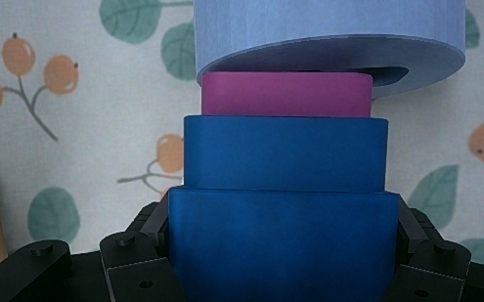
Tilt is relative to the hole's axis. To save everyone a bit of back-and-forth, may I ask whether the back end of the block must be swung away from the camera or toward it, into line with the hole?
Toward
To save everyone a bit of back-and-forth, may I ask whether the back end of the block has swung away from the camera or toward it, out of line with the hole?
Away
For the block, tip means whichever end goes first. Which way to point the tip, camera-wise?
Away from the camera.
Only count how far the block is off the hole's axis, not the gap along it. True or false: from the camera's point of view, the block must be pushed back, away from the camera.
True
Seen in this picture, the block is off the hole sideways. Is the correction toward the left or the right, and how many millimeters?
Toward the right, 14.8 mm
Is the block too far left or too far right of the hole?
left
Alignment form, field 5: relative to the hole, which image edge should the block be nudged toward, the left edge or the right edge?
Right edge
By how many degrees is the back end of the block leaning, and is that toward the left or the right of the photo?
4°, toward the left.
